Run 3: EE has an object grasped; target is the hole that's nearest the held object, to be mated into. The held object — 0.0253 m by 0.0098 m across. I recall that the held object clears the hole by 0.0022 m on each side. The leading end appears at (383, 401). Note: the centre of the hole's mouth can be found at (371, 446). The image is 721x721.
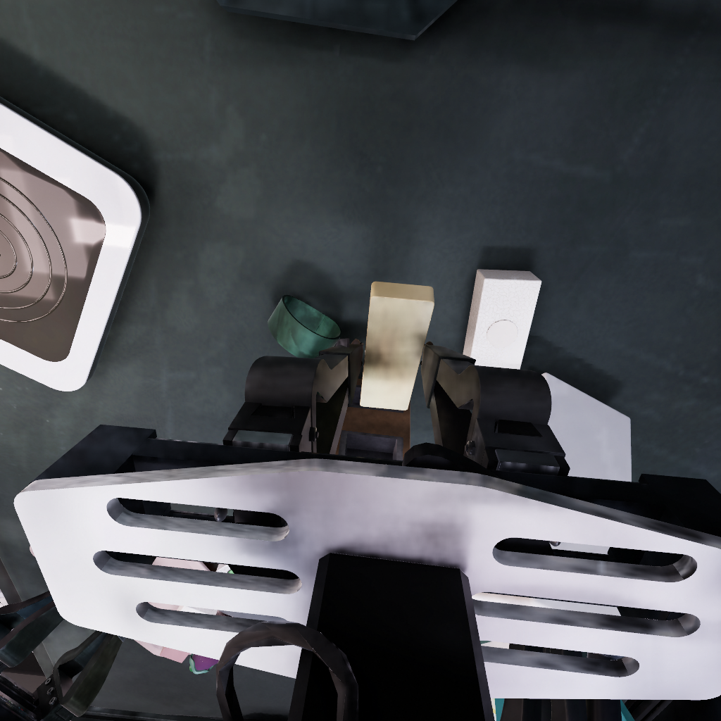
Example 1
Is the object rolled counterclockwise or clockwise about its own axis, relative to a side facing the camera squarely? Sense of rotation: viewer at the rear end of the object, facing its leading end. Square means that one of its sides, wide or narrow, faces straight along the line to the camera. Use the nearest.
counterclockwise
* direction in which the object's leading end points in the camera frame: [-0.06, 0.66, 0.75]
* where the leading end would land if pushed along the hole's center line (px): (376, 432)
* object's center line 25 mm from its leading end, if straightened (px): (390, 371)

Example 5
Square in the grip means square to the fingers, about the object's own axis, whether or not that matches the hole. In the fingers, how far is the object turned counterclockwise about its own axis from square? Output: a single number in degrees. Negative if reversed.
1
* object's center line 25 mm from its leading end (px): (389, 371)

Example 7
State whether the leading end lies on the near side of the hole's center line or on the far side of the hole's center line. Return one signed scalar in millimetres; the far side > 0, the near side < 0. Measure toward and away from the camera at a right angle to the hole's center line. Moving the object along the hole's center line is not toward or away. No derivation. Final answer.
10.1

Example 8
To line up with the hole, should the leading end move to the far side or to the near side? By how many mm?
10.1 mm to the near side
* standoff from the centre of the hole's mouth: 32.9 mm

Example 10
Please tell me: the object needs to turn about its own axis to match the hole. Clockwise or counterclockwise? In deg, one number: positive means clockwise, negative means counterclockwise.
0

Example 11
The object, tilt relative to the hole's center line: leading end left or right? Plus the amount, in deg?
1 degree right

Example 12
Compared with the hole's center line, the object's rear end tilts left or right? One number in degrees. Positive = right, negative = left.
-1
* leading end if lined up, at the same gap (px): (377, 415)
